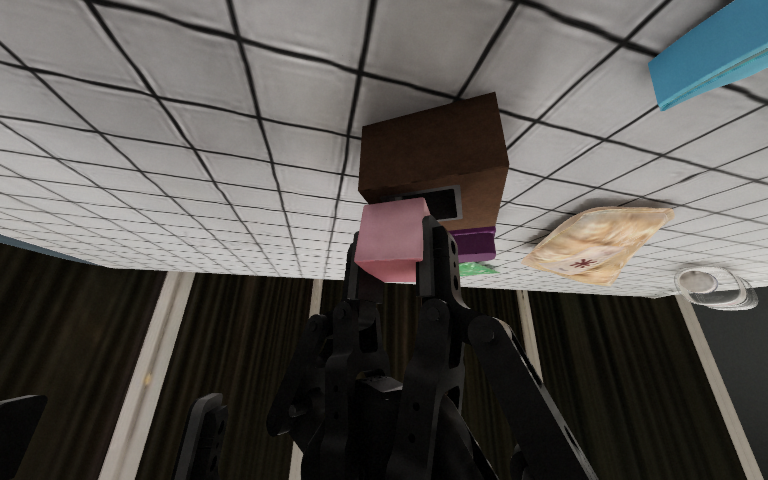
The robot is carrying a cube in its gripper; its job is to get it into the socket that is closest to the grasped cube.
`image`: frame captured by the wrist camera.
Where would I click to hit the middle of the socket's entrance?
(424, 208)

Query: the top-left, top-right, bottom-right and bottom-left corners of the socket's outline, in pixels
(386, 198), (453, 188), (457, 217), (402, 224)

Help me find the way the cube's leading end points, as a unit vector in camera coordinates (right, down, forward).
[0.11, -0.89, 0.45]

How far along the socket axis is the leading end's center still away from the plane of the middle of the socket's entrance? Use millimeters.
4.3 mm

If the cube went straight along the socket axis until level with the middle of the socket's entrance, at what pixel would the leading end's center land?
(401, 210)

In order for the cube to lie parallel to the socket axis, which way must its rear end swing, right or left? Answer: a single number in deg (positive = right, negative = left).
+4

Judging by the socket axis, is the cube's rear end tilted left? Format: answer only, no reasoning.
yes

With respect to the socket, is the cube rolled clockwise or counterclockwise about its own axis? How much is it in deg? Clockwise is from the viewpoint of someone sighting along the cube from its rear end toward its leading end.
counterclockwise, 3°

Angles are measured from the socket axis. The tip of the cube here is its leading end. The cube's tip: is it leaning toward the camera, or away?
away

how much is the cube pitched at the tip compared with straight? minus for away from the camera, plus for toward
-7°

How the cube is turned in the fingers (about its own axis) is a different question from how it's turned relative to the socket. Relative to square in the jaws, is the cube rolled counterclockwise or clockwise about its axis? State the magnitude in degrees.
clockwise, 11°

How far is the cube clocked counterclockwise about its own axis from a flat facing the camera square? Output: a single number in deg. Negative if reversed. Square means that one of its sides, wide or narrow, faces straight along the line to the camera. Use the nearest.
+20
